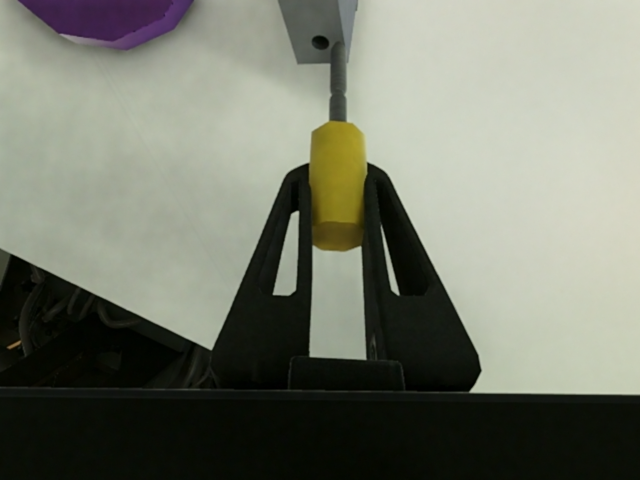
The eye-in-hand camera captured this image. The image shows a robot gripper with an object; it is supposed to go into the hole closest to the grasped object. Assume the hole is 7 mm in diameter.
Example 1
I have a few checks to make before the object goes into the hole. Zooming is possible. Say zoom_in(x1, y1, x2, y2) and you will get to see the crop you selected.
zoom_in(270, 0, 390, 120)
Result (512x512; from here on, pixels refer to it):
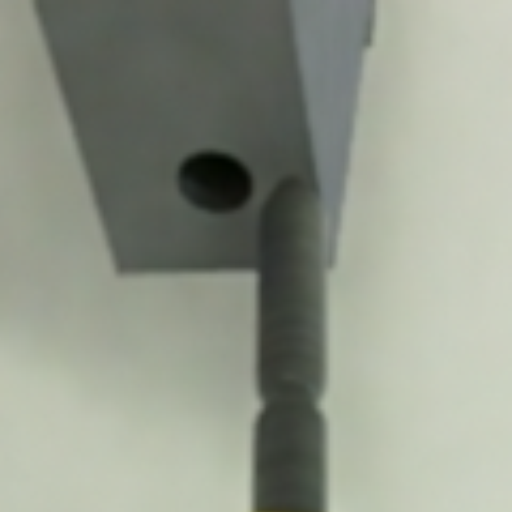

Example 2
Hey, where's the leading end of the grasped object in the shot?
(292, 191)

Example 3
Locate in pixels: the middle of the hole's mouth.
(214, 182)

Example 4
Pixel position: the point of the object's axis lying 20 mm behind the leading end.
(291, 347)

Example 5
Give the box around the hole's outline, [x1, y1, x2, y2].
[177, 151, 252, 212]

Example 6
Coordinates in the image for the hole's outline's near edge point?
(219, 152)

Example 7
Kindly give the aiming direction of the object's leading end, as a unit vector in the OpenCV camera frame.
[0.03, -0.88, 0.48]

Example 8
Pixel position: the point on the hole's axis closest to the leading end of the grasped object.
(210, 207)

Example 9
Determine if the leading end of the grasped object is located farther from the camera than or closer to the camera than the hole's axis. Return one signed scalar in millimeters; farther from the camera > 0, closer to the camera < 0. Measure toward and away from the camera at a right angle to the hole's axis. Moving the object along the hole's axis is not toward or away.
-4

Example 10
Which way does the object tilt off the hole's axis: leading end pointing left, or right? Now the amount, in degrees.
5° left

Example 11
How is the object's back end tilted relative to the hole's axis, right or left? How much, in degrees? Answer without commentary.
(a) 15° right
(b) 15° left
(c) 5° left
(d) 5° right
d

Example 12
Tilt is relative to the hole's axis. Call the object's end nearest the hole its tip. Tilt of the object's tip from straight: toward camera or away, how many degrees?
Away, 11°

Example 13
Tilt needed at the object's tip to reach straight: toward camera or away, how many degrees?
Toward, 11°
